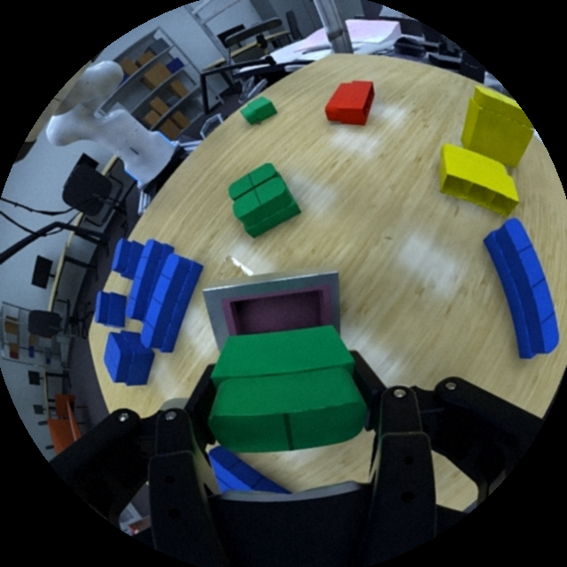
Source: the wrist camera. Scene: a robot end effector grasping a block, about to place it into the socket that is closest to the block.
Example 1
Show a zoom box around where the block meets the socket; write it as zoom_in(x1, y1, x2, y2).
zoom_in(170, 220, 420, 470)
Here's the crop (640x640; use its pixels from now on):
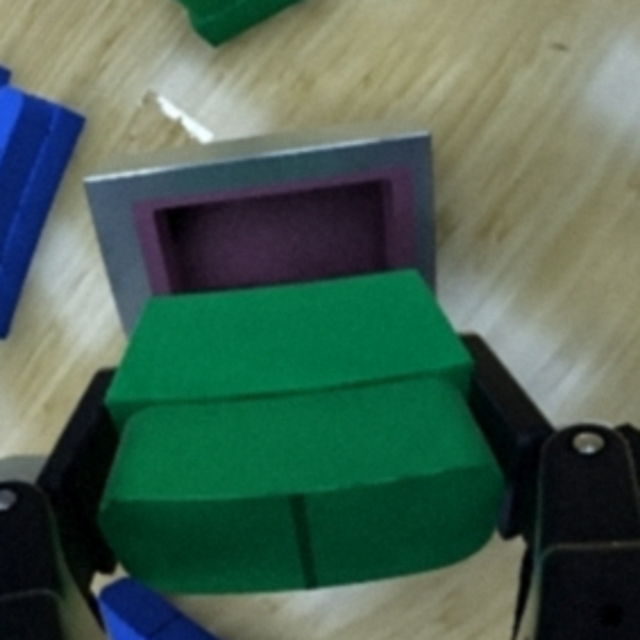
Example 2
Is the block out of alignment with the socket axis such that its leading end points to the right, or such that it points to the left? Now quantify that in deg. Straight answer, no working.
0°
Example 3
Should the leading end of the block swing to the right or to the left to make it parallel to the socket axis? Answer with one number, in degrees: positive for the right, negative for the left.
0
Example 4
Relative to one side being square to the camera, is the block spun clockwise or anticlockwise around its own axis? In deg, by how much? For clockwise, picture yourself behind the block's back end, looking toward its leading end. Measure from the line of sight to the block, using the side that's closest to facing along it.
Anticlockwise, 2°
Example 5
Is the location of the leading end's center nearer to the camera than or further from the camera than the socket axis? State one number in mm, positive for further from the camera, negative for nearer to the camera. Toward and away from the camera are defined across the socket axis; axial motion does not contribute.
13.5
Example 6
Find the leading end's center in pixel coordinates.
[288, 342]
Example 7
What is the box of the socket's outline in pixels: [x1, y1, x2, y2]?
[152, 177, 398, 313]
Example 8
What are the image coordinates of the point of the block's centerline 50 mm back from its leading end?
[301, 506]
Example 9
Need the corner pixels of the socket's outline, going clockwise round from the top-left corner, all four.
[152, 209], [391, 177], [398, 284], [176, 313]
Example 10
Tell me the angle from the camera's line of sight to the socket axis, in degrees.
24°
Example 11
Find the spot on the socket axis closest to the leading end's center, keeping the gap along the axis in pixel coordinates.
[283, 293]
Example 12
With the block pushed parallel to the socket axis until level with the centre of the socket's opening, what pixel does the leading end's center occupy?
[284, 293]
